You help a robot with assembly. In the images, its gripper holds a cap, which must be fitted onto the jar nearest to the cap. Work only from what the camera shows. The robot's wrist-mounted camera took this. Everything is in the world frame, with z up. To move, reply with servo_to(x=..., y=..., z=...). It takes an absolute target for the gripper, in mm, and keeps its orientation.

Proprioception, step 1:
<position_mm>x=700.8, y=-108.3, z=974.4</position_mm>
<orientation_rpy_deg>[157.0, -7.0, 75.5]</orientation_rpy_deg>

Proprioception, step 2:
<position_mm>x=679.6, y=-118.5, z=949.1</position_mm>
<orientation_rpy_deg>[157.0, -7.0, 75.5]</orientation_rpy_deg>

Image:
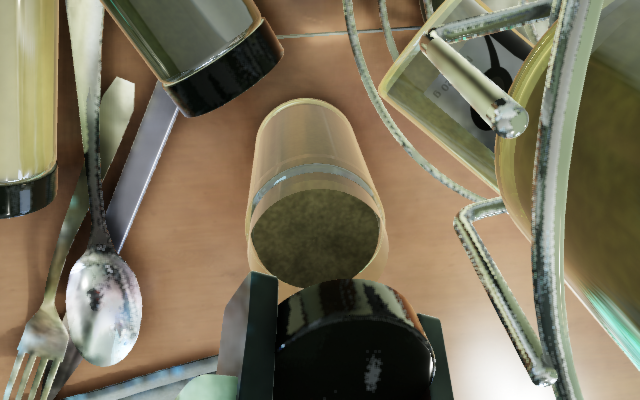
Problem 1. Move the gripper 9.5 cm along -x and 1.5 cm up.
servo_to(x=584.6, y=-118.5, z=964.1)
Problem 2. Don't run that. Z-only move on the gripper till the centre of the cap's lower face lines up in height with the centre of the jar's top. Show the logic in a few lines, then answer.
Now at x=679.6, y=-118.5, z=949.1
Move by x=0.0, y=0.0, z=-28.9
x: 679.6 + 0.0 = 679.6
y: -118.5 + 0.0 = -118.5
z: 949.1 - 28.9 = 920.2
=> servo_to(x=679.6, y=-118.5, z=920.2)
